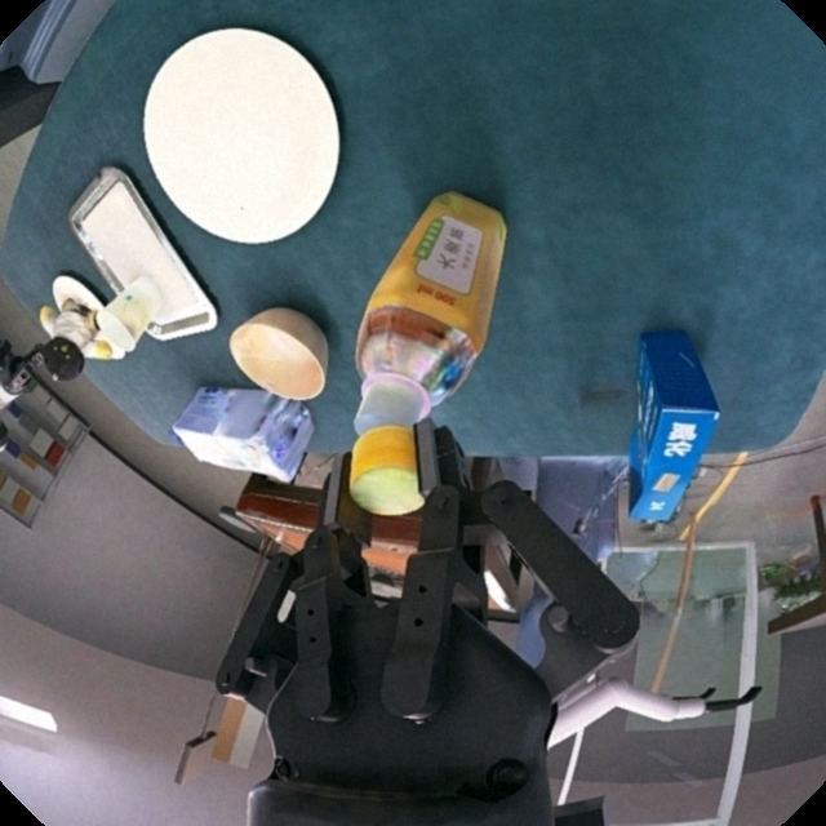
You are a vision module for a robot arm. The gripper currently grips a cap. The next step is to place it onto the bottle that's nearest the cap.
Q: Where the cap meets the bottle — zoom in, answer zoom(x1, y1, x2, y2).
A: zoom(330, 390, 480, 540)
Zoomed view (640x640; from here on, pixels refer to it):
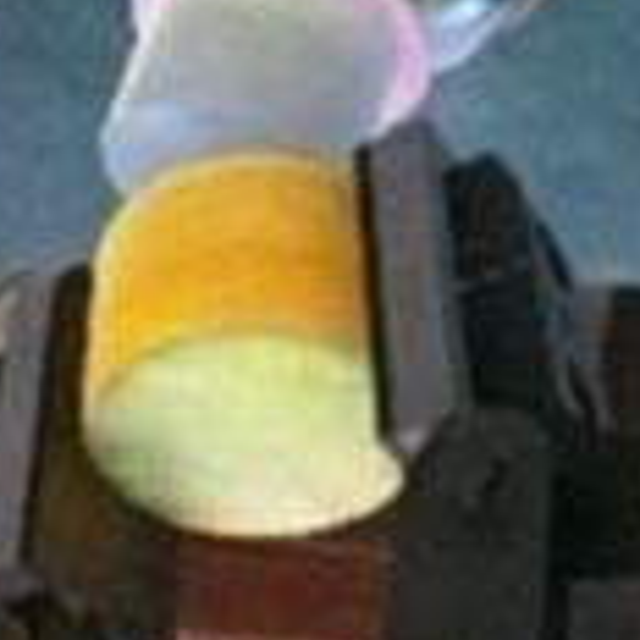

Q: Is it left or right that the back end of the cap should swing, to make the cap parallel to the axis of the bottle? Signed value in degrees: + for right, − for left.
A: -13

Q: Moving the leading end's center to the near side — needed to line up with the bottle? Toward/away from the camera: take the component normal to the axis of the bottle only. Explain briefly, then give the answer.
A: Leading end at (261, 274), bottle at (223, 186)
Gap along the axis ≈ 10.3 mm
Pushed straight on, it lands at (289, 188)
Its miss has a component of 19.9 px to the near side
Scale that way ≈ 4.99 px/mm
Offset = 19.9 / 4.99 = 4.0 mm
So: No

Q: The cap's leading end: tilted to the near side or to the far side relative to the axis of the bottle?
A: Far side
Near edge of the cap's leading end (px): (292, 154)
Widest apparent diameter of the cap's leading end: 327 px
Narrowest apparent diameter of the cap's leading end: 227 px
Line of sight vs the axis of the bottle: 60 degrees
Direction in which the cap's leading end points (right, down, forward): [-0.04, -0.64, 0.76]
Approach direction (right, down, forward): [0.25, -0.78, 0.57]
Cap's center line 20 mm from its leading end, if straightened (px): (201, 455)
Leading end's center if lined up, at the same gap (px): (193, 270)
